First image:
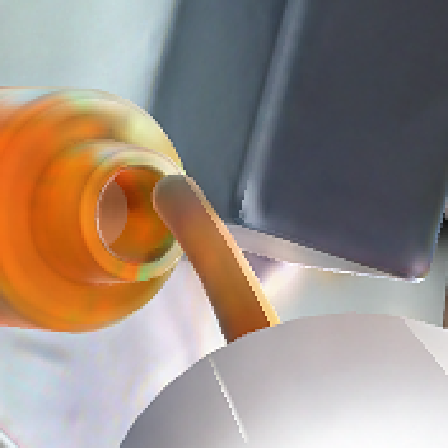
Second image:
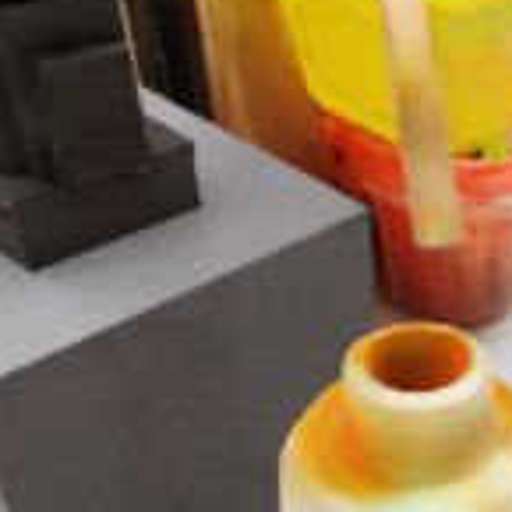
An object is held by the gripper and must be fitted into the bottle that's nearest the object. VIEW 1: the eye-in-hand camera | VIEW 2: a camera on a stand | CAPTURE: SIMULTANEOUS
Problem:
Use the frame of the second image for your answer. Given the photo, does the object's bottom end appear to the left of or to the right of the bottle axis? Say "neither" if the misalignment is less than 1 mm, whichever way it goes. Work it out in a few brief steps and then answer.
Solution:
Leading end at [442, 246], bottle at [418, 360]
Gap along the axis ≈ 17.5 mm
Pushed straight in, it lands at [442, 343]
Its miss has a component of 24.1 px right
Scale that way ≈ 6.95 px/mm
Offset = 24.1 / 6.95 = 3.5 mm
=> right
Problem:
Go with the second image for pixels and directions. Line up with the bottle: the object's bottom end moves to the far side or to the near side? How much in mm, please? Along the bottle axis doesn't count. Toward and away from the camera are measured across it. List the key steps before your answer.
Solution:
The second image: leading end at [442, 246], bottle at [418, 360]
The first image: leading end at [175, 195], bottle at [139, 214]
Let g be the gap along the axis, d the offset away from the second image's camera, and s the offset to the right in the second image
s ≈ 3.5 mm
In the second image it looks 15.9 mm out along the axis: 0.77 g + 0.64 d - 0.01 s = 15.9
In the first image it looks 4.8 mm out along the axis: 0.49 g - 0.87 d - 0.09 s = 4.8
Solving: g = 17.4 mm, d = 3.9 mm
=> 3.9 mm to the near side
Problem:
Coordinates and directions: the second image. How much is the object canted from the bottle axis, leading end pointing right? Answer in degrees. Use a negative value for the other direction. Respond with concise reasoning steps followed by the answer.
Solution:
Leading end at [442, 246]
30 mm back along its center line: [382, 25]
If it were straight, that would be at [442, 39]
The difference has a component of 61.0 px left
At about 8.33 px/mm, that's 61.0 / 8.33 = 7.3 mm
Its tail end leans asin(7.3 / 30) = 14° that way, so its leading end points right
=> 14
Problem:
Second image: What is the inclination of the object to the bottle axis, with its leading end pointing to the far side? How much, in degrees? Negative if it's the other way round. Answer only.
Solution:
-22
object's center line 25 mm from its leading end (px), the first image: [204, 250]
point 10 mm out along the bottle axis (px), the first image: [172, 216]
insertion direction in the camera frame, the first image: [-0.38, -0.02, 0.92]
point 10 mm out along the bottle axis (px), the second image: [417, 306]
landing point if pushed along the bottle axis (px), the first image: [116, 193]
